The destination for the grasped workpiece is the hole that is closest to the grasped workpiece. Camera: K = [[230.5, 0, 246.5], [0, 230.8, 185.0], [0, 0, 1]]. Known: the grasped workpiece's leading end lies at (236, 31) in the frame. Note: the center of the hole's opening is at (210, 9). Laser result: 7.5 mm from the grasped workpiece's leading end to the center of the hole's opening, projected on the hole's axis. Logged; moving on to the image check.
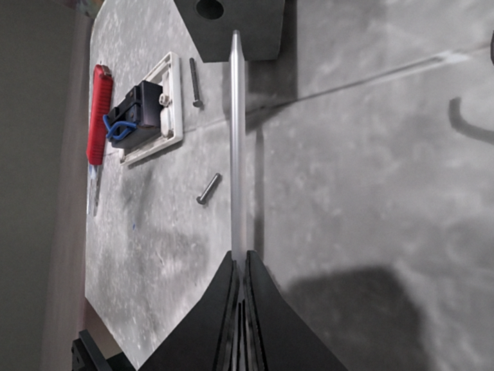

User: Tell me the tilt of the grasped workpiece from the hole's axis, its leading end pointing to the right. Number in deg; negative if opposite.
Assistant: -1

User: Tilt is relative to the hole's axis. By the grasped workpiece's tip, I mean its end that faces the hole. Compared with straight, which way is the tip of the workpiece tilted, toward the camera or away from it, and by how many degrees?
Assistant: Toward the camera, 4°

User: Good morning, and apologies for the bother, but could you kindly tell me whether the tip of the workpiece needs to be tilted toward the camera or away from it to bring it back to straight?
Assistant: Away

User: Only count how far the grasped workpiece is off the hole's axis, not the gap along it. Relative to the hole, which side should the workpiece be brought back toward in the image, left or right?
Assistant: Left

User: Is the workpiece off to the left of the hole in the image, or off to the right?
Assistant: It's off to the right.

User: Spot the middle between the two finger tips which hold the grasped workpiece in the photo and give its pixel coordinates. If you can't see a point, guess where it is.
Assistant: (240, 263)

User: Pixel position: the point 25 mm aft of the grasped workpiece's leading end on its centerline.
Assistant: (237, 101)

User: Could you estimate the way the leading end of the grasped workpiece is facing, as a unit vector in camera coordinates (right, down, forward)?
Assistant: [-0.01, -1.00, -0.05]

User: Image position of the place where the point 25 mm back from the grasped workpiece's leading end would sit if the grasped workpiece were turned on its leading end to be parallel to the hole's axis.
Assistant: (236, 99)

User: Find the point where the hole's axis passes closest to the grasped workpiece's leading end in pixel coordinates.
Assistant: (210, 30)

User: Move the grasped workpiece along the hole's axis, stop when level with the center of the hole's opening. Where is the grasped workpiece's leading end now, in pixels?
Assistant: (236, 11)

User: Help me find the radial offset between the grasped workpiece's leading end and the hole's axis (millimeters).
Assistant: 9 mm
